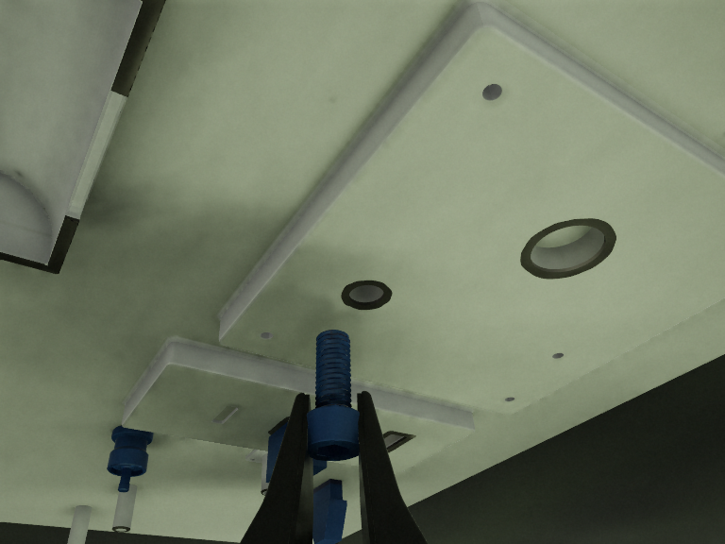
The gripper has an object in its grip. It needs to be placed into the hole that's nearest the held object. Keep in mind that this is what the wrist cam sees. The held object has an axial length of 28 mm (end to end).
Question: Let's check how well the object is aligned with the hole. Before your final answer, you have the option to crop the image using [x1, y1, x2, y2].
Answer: [190, 200, 460, 470]
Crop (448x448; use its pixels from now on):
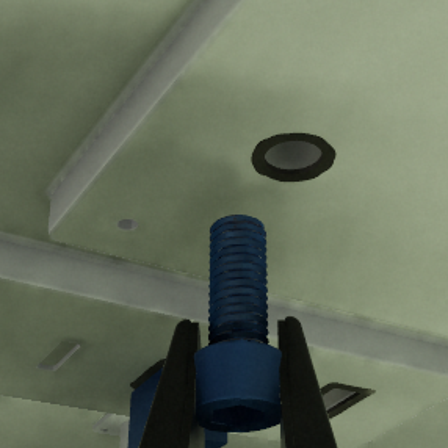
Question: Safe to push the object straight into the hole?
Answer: No. Move the object 9 mm to the right and 3 mm toward the viewer. Then guide it straight in.
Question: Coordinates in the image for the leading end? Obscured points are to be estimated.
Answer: [238, 229]
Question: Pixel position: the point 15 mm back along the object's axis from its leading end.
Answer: [238, 323]
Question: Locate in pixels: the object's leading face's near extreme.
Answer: [236, 214]
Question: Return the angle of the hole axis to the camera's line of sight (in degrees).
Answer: 55
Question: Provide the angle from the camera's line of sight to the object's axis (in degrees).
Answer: 60
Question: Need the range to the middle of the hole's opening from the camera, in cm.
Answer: 15.0 cm
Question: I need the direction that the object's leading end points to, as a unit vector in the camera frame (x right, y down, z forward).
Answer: [-0.03, -0.80, 0.59]
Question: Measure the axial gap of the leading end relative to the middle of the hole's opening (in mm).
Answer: 10
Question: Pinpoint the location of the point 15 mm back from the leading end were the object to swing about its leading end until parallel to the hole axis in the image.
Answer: [241, 322]
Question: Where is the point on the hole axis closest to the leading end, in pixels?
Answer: [297, 213]
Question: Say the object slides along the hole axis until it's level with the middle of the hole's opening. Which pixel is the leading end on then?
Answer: [236, 174]
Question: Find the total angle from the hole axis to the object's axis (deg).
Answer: 2
